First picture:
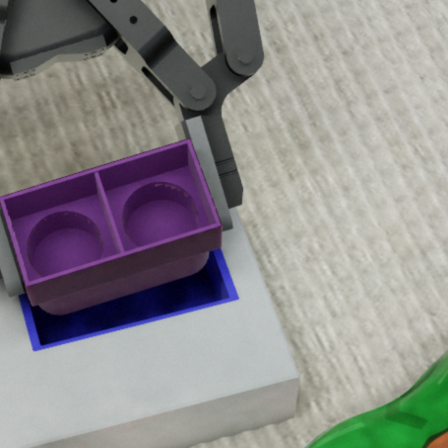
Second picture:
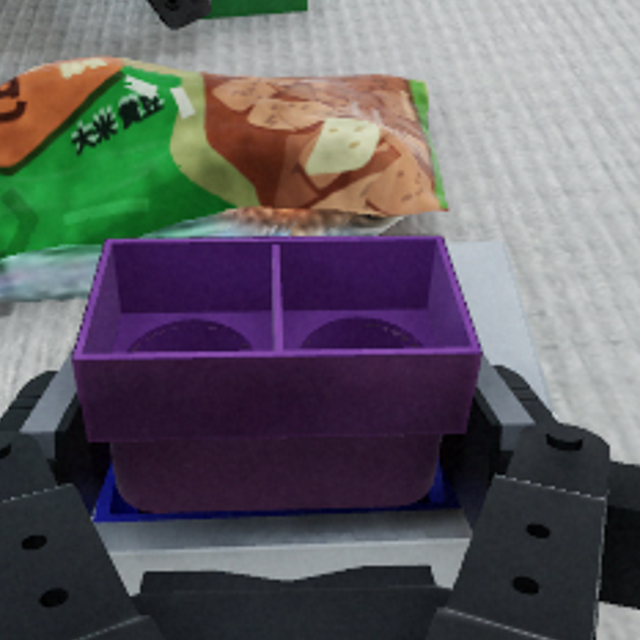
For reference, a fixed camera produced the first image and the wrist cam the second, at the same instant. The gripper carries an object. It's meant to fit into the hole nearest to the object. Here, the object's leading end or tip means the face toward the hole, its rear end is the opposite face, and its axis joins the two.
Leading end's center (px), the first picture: (116, 256)
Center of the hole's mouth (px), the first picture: (123, 280)
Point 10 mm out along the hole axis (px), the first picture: (122, 264)
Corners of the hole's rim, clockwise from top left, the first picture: (18, 263), (201, 218), (230, 298), (40, 346)
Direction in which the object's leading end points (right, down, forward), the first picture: [0.05, 0.36, 0.93]
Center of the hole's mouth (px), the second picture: (276, 429)
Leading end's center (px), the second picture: (276, 446)
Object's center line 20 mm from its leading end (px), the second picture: (276, 372)
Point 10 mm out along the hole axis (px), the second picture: (273, 403)
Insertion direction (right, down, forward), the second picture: [0.05, 0.74, 0.67]
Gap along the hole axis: 5.3 mm
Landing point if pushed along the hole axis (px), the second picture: (277, 459)
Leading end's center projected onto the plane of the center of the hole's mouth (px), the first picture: (117, 264)
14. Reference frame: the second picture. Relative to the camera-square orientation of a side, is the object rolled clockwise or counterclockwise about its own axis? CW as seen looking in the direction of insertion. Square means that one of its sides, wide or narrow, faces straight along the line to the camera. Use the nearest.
Counterclockwise
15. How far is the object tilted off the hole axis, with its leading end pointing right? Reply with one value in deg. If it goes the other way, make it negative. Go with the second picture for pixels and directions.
-5
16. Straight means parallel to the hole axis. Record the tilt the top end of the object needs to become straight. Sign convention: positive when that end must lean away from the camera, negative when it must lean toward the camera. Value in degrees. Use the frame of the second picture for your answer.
-10°
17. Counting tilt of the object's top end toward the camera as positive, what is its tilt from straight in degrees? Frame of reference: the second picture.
-10°
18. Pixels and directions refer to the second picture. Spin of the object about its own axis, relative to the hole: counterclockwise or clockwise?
Counterclockwise
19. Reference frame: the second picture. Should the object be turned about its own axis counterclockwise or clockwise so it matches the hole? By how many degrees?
2° clockwise
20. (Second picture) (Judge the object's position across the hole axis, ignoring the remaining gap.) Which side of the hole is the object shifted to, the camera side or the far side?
The camera side, 6.5 mm.
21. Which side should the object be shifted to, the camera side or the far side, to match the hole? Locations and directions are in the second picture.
The far side, 6.5 mm.
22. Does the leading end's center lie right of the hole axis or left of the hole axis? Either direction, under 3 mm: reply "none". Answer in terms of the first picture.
none
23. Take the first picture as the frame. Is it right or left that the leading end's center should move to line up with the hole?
Right
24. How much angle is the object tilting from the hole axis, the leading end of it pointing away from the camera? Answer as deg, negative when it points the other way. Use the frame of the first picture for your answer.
11
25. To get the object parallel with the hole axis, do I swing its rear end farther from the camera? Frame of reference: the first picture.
Yes
